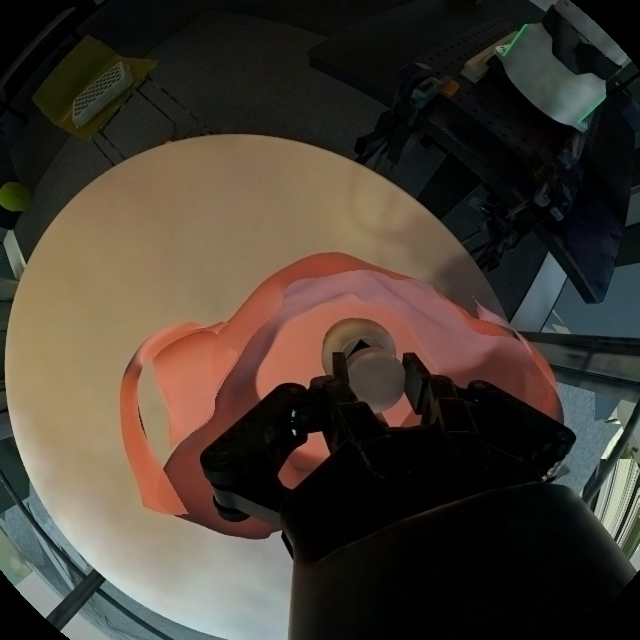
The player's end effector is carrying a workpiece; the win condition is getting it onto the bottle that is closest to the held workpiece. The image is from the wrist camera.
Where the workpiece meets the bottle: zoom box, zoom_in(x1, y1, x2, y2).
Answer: zoom_in(310, 320, 420, 430)
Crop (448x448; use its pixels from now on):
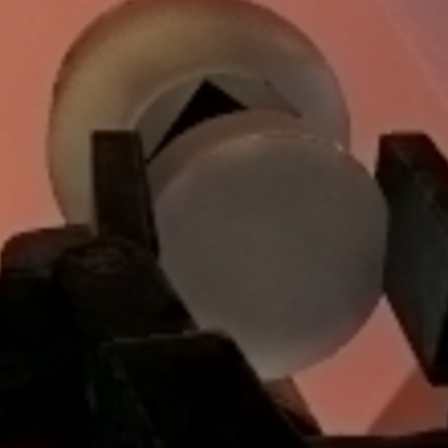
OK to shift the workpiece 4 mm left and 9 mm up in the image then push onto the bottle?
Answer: Not yet. Swing the workpiece's tail end 5° left and 9° up in the image, pivoting on its leading end. Then make that move, and guide it straight on.
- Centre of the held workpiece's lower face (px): (248, 233)
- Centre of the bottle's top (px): (220, 170)
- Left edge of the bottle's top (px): (121, 171)
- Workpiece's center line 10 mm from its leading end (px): (264, 258)
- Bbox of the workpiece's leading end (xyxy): [121, 110, 367, 346]
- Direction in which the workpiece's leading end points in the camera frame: [-0.06, -0.17, 0.98]
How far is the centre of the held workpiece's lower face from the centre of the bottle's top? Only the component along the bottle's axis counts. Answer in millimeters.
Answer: Unclear when looking along the axis: probably 0 to 16 mm. A side view would settle it.
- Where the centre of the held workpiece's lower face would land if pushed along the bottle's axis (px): (241, 224)
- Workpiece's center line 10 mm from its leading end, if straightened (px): (258, 247)
